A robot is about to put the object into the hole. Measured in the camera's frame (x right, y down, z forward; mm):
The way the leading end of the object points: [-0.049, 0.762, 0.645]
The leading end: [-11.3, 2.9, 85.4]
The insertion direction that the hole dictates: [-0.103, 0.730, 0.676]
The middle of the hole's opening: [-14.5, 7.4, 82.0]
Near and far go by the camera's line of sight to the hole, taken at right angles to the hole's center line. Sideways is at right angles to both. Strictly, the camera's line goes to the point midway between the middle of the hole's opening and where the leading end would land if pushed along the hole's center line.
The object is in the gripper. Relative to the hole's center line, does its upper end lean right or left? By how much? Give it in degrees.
left, 2.8°

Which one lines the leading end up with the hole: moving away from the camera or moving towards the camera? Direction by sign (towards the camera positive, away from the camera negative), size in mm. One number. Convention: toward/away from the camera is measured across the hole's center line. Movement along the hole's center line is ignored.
+5.1

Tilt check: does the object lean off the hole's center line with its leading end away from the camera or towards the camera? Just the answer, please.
towards

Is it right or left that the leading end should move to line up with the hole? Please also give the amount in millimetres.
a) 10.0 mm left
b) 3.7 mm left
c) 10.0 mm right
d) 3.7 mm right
b
